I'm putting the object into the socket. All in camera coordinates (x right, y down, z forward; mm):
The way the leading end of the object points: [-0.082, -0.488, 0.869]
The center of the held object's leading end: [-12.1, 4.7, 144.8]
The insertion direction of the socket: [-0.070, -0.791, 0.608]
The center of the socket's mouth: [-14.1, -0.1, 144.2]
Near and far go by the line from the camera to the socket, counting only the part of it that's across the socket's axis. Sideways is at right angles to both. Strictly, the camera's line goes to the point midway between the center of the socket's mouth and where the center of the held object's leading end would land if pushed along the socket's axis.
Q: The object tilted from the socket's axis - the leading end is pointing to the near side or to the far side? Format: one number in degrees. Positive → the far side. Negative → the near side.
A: +23
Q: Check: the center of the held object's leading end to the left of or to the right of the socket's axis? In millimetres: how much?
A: 1.9 mm right
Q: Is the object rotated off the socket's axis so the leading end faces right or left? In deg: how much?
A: 0 deg
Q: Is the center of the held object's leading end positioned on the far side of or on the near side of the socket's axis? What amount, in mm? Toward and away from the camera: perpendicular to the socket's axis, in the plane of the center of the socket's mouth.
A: 3.3 mm to the far side
